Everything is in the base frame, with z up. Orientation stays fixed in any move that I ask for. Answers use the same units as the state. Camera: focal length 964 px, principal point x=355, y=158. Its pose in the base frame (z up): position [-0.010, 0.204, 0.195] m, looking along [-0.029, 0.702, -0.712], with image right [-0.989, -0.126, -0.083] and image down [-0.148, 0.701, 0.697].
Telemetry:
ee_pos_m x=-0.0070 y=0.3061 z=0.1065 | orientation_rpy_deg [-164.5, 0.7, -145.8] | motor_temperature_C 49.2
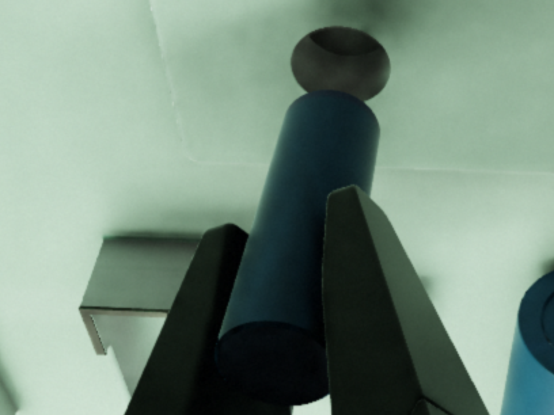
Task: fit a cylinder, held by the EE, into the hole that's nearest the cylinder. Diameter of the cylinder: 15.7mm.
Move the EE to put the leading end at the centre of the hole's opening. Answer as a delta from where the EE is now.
x=0.0001 y=-0.0018 z=-0.0134
